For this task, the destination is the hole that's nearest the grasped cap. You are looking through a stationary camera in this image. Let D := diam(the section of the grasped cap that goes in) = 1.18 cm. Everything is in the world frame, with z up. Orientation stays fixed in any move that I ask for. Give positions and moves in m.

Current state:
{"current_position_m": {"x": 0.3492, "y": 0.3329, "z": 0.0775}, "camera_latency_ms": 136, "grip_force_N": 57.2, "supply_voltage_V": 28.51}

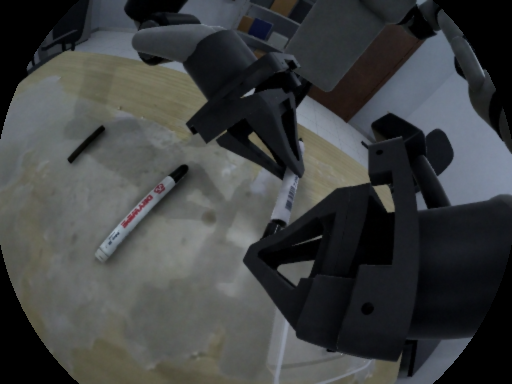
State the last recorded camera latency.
136 ms

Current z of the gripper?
0.0775
